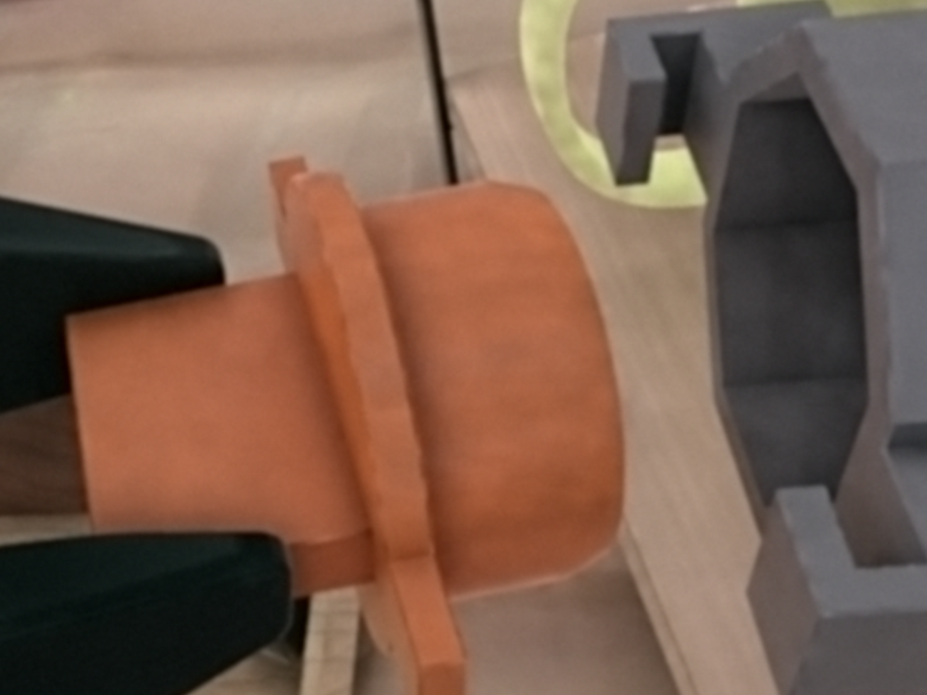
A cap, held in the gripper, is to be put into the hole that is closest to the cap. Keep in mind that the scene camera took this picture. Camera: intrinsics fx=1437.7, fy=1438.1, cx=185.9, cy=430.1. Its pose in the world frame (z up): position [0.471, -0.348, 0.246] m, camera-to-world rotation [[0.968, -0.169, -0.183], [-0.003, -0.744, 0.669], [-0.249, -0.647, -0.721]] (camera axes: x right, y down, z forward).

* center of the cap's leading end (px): (560, 372)
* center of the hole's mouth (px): (780, 305)
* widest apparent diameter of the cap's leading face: 384 px
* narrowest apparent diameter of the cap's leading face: 101 px
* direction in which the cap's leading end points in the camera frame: [0.98, -0.19, 0.00]
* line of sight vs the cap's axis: 75°
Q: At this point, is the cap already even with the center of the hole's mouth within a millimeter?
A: no
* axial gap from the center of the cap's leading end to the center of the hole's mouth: 20.3 mm
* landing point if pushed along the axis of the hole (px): (779, 354)
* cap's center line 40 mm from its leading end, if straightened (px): (144, 404)
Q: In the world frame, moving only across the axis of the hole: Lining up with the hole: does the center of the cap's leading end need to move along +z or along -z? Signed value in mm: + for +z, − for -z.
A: 4.1
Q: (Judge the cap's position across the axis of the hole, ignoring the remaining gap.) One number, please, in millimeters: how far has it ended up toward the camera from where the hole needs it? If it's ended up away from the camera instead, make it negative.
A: -1.3 mm
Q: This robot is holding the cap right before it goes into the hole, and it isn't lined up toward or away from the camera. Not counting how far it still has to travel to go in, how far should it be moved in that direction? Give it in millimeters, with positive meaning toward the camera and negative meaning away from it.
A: +1.3 mm
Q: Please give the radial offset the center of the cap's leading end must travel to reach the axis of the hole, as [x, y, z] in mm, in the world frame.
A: [0.6, 2.4, 4.1]
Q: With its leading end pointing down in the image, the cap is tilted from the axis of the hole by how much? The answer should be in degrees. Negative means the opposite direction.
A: -7
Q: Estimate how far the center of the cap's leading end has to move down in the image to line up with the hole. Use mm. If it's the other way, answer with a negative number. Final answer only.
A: -4.6
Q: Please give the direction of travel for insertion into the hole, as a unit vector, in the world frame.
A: [0.99, 0.00, -0.14]
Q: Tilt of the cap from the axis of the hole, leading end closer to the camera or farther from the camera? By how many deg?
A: farther, 5°
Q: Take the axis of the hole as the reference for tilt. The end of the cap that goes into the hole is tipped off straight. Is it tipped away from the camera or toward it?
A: away
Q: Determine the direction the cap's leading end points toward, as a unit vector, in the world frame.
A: [0.98, 0.14, -0.12]
